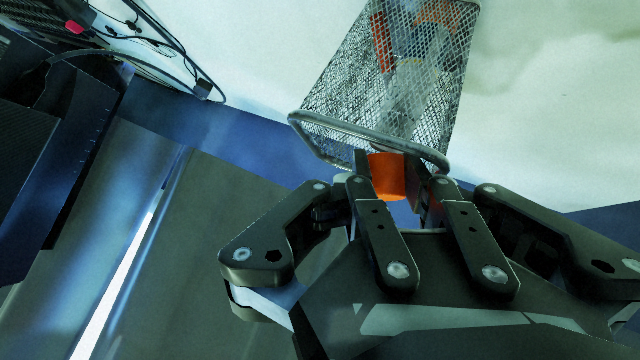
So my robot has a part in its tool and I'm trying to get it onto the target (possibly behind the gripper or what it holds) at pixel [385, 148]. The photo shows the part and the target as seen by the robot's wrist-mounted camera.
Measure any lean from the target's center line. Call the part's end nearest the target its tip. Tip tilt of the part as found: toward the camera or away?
As found, the tip is tilted 2.4° away from the camera.
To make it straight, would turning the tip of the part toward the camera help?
Yes
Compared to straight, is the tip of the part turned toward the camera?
No
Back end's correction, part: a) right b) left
b
